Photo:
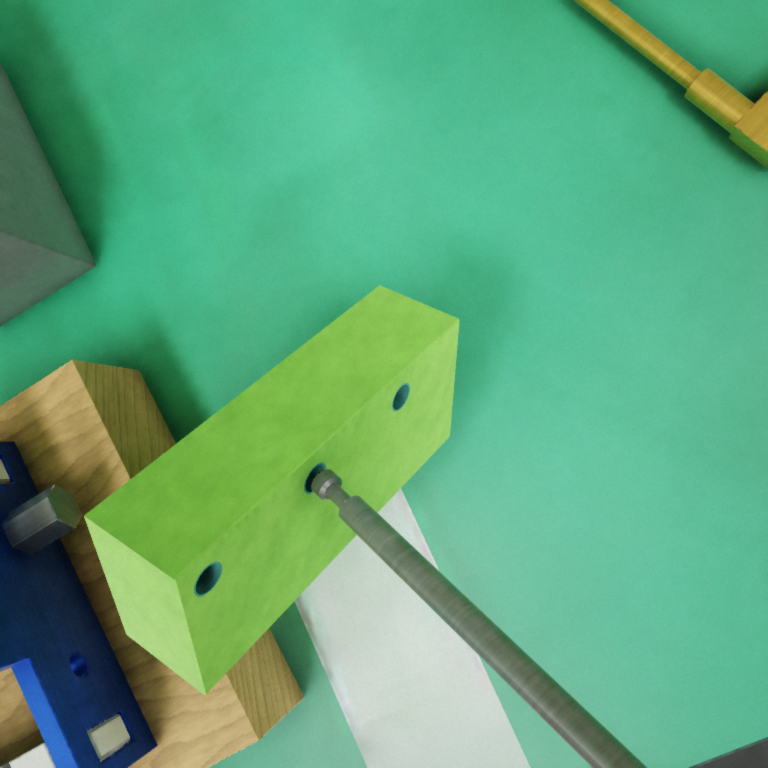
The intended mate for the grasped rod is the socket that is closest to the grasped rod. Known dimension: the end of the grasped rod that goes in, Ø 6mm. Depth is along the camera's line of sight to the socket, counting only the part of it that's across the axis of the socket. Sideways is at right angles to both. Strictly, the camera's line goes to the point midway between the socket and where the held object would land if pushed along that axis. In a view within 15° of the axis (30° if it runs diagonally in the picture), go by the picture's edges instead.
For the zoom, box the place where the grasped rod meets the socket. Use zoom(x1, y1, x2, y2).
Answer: zoom(240, 380, 470, 610)
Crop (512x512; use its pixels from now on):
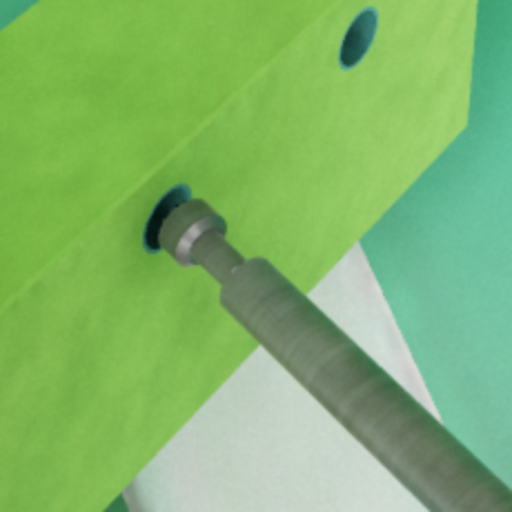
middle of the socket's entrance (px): (167, 218)
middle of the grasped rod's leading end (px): (179, 219)
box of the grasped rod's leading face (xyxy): [153, 193, 204, 245]
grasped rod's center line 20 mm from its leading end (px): (313, 349)
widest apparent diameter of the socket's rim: 69 px
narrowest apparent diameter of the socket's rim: 31 px
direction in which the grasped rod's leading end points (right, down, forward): [-0.64, -0.51, 0.58]
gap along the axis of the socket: 2.0 mm

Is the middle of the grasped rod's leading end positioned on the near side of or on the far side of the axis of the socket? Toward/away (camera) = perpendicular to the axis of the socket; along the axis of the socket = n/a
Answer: near side

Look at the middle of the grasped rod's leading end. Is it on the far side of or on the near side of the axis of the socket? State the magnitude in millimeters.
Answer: 1.7 mm to the near side

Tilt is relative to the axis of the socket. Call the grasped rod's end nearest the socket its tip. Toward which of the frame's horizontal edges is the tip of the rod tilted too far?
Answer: Toward the top edge

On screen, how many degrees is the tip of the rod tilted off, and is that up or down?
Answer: 12°, up

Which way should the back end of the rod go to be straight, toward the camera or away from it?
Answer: Away from the camera, by 8°.

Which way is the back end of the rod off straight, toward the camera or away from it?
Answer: Toward the camera, by 8°.
